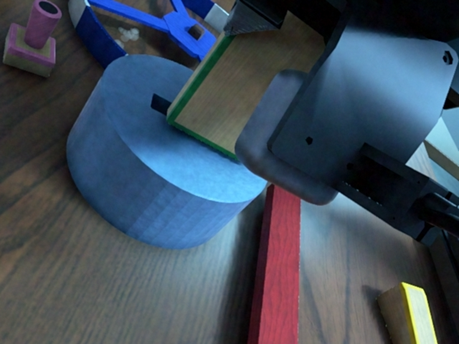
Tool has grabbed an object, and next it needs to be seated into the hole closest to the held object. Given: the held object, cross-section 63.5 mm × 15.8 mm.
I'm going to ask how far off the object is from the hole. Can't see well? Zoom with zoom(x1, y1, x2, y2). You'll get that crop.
zoom(90, 0, 370, 280)
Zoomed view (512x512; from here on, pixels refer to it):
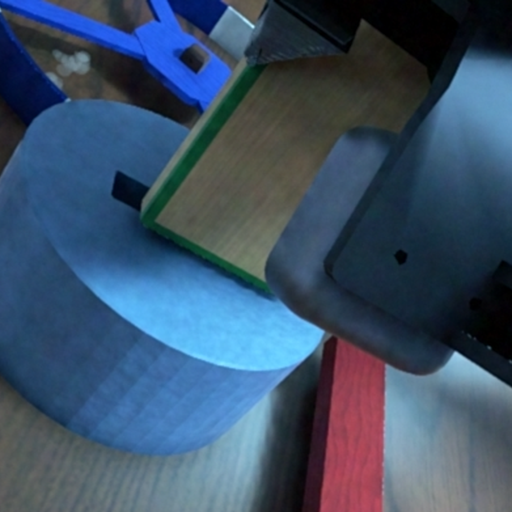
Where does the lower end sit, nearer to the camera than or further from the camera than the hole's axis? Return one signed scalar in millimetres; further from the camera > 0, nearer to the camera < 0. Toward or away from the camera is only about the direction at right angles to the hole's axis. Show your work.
Lower end at (214,253), hole at (190,223)
Gap along the axis ≈ 2.6 mm
Pushed straight in, it lands at (210,257)
Its miss has a component of 13.0 px nearer to the camera
Scale that way ≈ 1.42 px/mm
Offset = 13.0 / 1.42 = 9.2 mm
Final answer: -9.2
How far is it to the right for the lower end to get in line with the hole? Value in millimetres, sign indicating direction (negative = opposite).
-14.0
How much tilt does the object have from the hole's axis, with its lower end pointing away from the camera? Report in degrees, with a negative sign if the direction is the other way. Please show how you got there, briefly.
Lower end at (214,253)
50 mm back along its center line: (296,151)
If it were straight, that would be at (296,156)
The difference has a component of 4.4 px further from the camera
At about 1.19 px/mm, that's 4.4 / 1.19 = 3.7 mm
Its back end leans asin(3.7 / 50) = 4° that way, so its lower end points nearer to the camera
Final answer: -4
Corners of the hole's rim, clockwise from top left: (116,169), (259,247), (260,275), (110,196)
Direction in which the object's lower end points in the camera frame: [-0.58, 0.65, 0.49]
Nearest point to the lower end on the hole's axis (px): (193,218)
